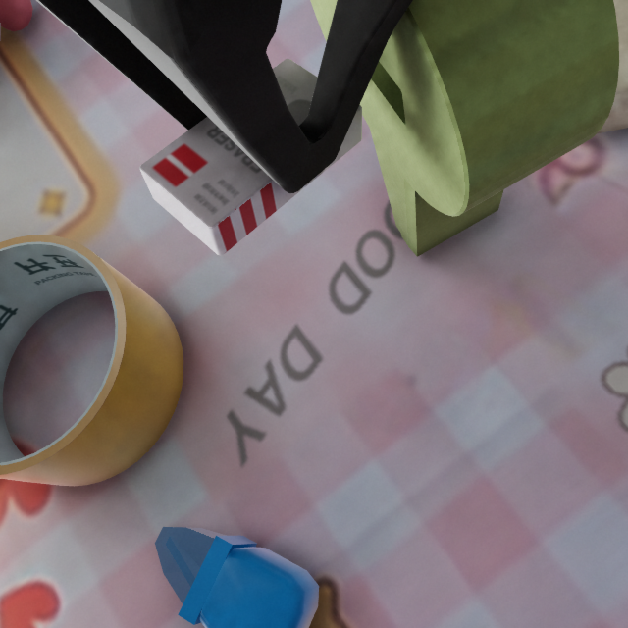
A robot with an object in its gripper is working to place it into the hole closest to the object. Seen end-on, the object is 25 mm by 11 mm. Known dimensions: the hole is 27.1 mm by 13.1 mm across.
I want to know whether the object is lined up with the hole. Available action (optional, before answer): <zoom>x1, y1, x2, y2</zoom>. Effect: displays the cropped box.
<zoom>110, 0, 490, 380</zoom>
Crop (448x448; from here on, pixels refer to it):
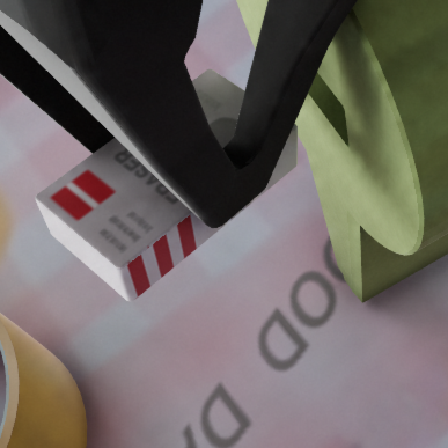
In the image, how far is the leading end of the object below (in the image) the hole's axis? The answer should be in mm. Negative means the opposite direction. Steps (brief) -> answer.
Leading end at (254, 115), hole at (313, 84)
Gap along the axis ≈ 13.7 mm
Pushed straight in, it lands at (312, 81)
Its miss has a component of 2.5 px up in the image
Scale that way ≈ 5.11 px/mm
Offset = 2.5 / 5.11 = 0.5 mm
=> -0.5
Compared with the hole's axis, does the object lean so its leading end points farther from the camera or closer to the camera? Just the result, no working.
farther
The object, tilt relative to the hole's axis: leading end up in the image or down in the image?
up
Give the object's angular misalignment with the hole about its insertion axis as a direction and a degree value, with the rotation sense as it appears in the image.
anticlockwise 2 deg
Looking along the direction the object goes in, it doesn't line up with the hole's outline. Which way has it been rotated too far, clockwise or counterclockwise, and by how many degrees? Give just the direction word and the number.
counterclockwise 2
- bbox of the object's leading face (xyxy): [209, 65, 299, 165]
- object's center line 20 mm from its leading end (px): (183, 171)
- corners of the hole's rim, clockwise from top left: (276, 18), (344, 107), (349, 148), (286, 63)
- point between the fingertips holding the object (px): (182, 174)
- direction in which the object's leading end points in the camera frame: [0.71, -0.65, 0.29]
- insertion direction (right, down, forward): [0.87, -0.50, -0.02]
